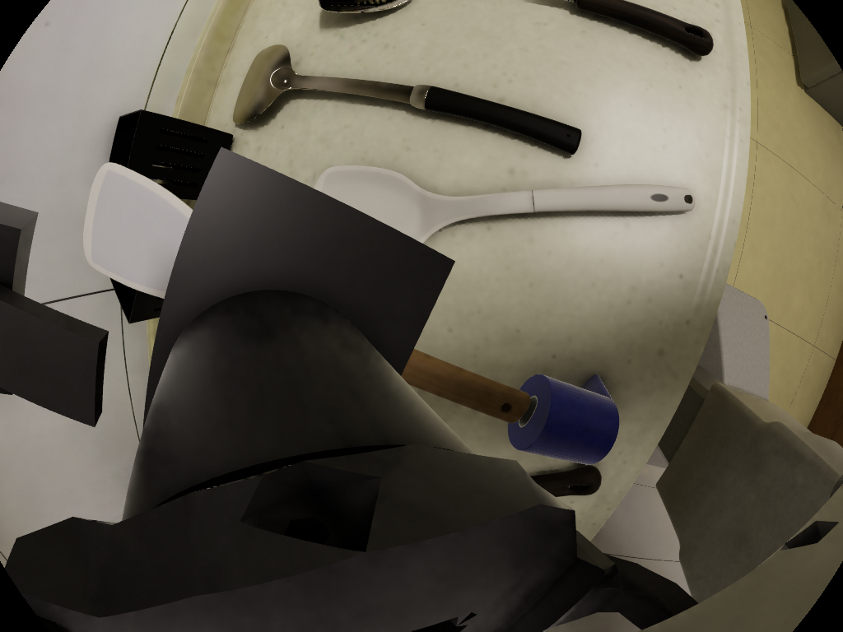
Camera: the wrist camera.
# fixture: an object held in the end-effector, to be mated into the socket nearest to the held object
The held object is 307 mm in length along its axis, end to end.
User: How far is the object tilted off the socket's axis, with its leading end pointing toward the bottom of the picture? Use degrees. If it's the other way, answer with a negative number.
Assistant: 3
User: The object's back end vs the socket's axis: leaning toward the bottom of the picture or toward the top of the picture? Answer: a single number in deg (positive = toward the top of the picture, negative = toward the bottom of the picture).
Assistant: 3
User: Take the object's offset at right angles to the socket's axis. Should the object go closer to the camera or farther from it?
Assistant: Farther
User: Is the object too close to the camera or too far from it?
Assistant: Too close
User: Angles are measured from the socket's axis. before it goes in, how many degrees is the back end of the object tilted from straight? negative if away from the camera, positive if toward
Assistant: +4°
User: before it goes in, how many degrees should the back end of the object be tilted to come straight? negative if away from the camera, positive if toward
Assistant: -4°
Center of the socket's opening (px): (527, 411)
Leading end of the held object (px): (524, 410)
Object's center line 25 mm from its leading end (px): (489, 397)
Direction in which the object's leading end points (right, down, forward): [0.90, 0.40, 0.19]
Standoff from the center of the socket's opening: 13.2 mm
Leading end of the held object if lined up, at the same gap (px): (510, 406)
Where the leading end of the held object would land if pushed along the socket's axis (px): (542, 415)
